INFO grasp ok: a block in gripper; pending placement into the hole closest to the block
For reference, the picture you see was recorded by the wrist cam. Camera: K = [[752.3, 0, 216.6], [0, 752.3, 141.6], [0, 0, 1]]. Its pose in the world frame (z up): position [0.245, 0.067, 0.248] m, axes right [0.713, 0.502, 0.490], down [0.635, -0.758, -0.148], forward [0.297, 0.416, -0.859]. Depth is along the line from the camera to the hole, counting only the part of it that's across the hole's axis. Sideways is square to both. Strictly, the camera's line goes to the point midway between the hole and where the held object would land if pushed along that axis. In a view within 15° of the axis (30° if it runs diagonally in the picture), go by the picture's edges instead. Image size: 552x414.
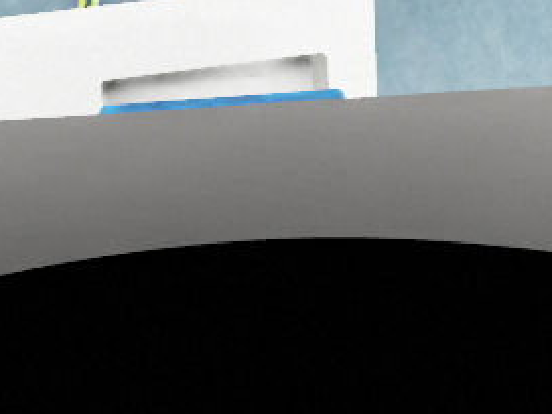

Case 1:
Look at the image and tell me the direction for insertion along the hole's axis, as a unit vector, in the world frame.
[-0.01, 0.55, -0.83]
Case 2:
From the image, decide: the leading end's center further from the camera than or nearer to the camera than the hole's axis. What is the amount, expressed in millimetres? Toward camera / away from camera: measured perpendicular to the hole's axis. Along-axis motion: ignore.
3 mm further
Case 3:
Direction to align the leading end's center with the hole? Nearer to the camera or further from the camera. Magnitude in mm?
3 mm nearer
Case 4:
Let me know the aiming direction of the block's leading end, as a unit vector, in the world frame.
[-0.05, 0.74, -0.68]
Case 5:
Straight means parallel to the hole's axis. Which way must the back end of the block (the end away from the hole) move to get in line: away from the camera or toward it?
Toward it
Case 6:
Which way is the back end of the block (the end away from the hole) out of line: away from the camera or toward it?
Away from the camera
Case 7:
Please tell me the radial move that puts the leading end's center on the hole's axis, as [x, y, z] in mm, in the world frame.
[-1.7, 2.4, 1.6]
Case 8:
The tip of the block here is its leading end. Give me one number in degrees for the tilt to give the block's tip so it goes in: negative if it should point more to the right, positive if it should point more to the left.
+12°
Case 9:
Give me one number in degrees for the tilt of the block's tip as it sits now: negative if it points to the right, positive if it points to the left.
-12°
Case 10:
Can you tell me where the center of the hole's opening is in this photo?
(225, 173)
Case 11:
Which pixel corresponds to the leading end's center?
(229, 200)
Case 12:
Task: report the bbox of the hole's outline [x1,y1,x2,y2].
[99, 51, 337, 287]
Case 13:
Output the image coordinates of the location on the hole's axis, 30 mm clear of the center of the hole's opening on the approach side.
(244, 214)
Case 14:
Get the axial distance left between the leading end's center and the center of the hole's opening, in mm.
12
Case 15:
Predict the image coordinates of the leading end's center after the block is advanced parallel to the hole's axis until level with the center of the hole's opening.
(223, 184)
